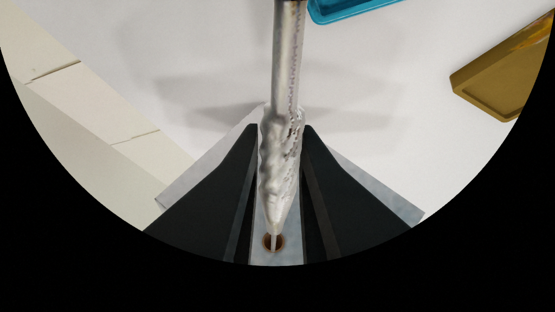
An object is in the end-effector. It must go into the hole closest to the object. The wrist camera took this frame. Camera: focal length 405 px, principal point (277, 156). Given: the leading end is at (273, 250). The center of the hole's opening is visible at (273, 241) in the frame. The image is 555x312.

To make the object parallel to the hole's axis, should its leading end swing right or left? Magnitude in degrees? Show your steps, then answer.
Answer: Leading end at (273, 250)
50 mm back along its center line: (277, 181)
If it were straight, that would be at (276, 204)
The difference has a component of 0.1 px left
At about 2.84 px/mm, that's 0.1 / 2.84 = 0.0 mm
Its rear end leans asin(0.0 / 50) = 0° that way
Final answer: 0 deg
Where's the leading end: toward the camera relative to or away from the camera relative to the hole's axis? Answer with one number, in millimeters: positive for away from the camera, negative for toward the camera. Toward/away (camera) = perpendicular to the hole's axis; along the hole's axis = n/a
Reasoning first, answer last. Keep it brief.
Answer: Leading end at (273, 250), hole at (273, 241)
Gap along the axis ≈ 2.2 mm
Pushed straight in, it lands at (272, 251)
Its miss has a component of 10.1 px toward the camera
Scale that way ≈ 2.12 px/mm
Offset = 10.1 / 2.12 = 4.8 mm
Final answer: -4.8
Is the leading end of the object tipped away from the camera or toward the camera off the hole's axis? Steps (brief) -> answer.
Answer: If it were straight, the object would be seen about 18° from end-on
It's seen about 29° from end-on
Its rear end leans 29 - 18 = 11° away from the camera, so its leading end points toward the camera
Final answer: Toward
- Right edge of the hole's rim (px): (282, 242)
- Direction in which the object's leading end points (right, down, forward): [-0.04, 0.67, 0.74]
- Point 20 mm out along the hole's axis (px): (274, 225)
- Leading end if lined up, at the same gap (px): (273, 240)
